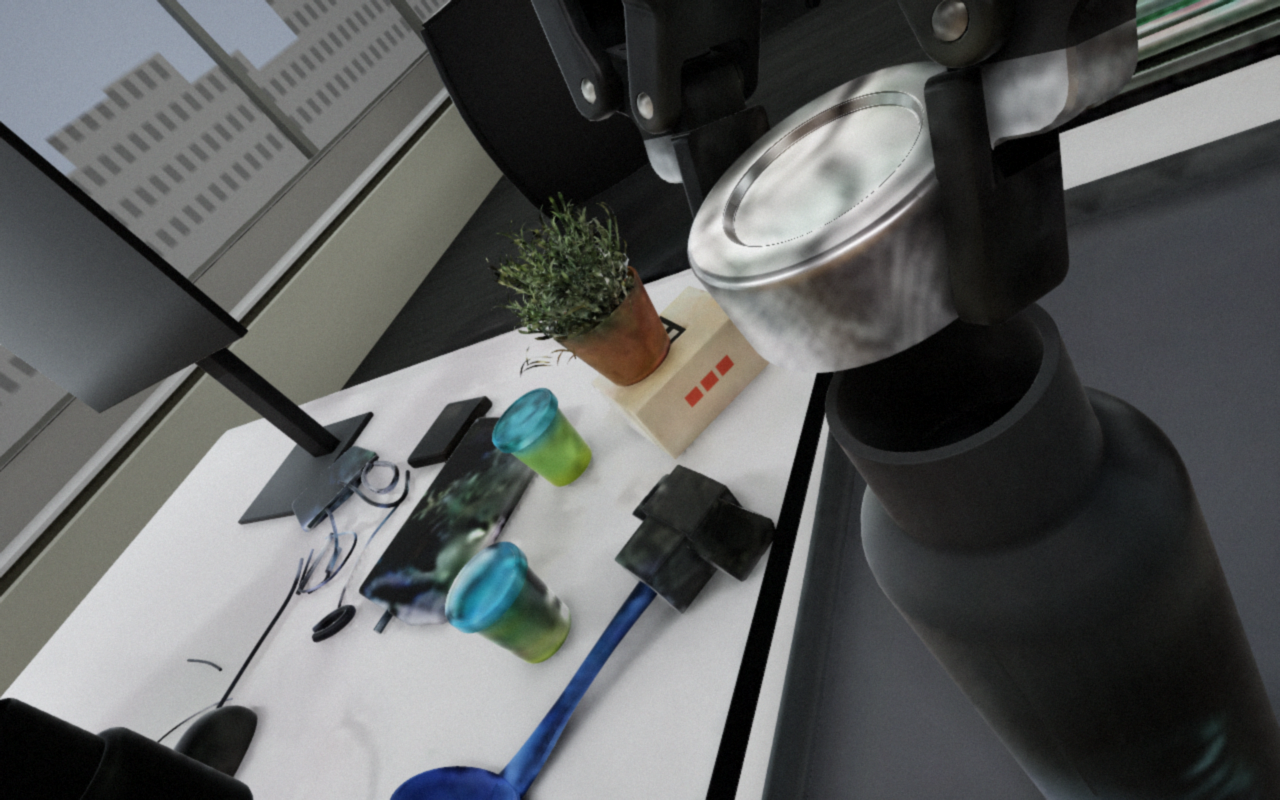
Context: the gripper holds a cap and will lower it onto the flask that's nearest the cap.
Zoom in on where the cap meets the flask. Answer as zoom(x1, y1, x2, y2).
zoom(760, 60, 1260, 560)
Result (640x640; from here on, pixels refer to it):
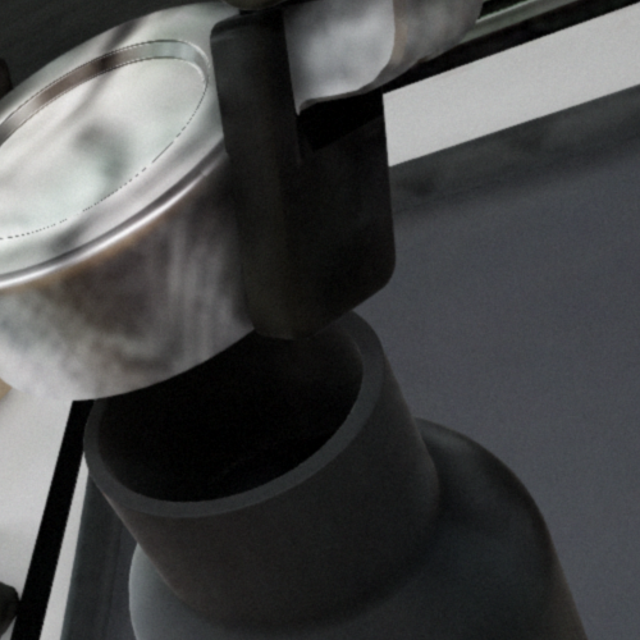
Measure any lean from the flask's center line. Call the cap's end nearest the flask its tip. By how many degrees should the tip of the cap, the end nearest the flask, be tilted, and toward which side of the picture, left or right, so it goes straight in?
2° to the left
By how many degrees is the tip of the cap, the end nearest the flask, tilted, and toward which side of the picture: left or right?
2° to the right
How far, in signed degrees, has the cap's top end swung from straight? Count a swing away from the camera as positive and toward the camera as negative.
-2°
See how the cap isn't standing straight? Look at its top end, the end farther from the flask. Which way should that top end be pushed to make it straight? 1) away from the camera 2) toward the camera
1
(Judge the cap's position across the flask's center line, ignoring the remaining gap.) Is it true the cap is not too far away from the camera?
No
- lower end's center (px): (146, 257)
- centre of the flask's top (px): (220, 397)
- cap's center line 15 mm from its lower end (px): (99, 182)
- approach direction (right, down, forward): [0.57, 0.65, 0.50]
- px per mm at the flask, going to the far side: 4.1
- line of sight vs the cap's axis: 56 deg
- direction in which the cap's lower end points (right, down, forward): [0.60, 0.61, 0.52]
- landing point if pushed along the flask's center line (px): (217, 384)
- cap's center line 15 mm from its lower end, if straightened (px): (102, 179)
